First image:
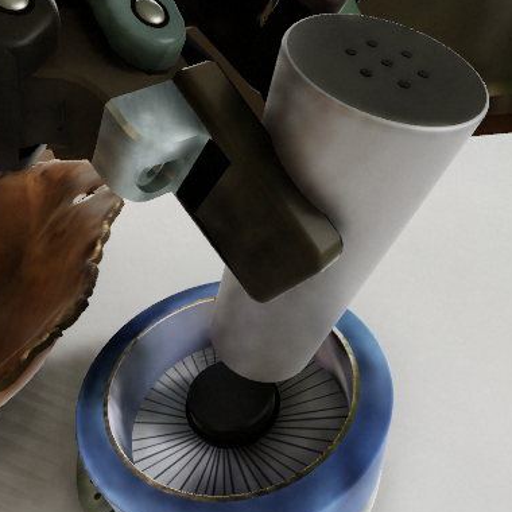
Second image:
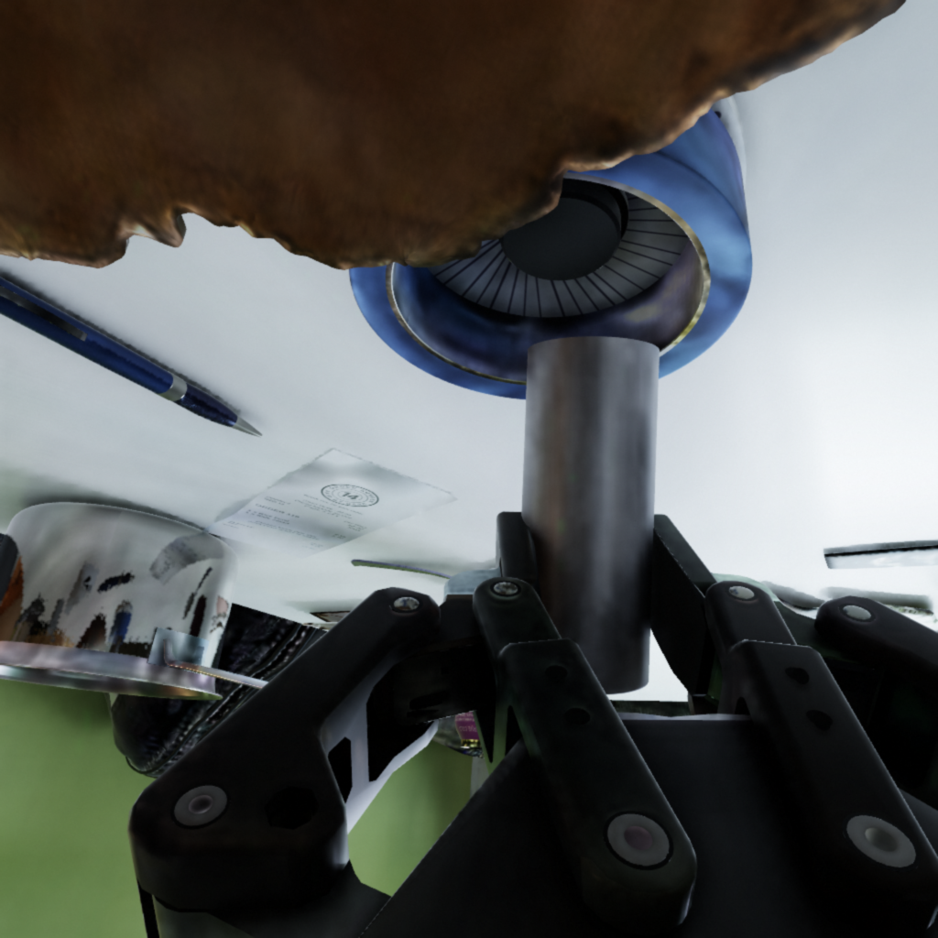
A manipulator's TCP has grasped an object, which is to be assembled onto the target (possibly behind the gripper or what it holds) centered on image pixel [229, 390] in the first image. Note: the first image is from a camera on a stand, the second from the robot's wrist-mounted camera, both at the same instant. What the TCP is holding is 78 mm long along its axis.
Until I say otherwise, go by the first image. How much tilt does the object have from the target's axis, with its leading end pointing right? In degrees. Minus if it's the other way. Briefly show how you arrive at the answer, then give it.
Leading end at (262, 333)
50 mm back along its center line: (320, 207)
If it were straight, that would be at (240, 174)
The difference has a component of 67.3 px right
At about 4.81 px/mm, that's 67.3 / 4.81 = 14.0 mm
Its tail end leans asin(14.0 / 50) = 16° that way, so its leading end points left
=> -16
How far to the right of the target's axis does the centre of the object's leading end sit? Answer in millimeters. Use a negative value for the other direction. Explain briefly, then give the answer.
Leading end at (262, 333), target at (229, 390)
Gap along the axis ≈ 25.0 mm
Pushed straight on, it lands at (269, 385)
Its miss has a component of 40.4 px right
Scale that way ≈ 2.97 px/mm
Offset = 40.4 / 2.97 = 13.6 mm
=> 13.6
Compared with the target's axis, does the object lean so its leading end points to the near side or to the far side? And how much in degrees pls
Far side, 16 degrees
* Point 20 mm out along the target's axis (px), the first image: (219, 351)
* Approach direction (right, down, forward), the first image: [0.17, 0.72, 0.67]
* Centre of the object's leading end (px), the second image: (592, 351)
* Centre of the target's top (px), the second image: (559, 242)
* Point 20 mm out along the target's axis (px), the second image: (557, 307)
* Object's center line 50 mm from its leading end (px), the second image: (585, 557)
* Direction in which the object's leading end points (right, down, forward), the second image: [0.04, -1.00, 0.03]
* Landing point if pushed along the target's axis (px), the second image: (592, 271)
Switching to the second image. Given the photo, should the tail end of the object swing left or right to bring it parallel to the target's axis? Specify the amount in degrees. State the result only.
Right, 1 degree
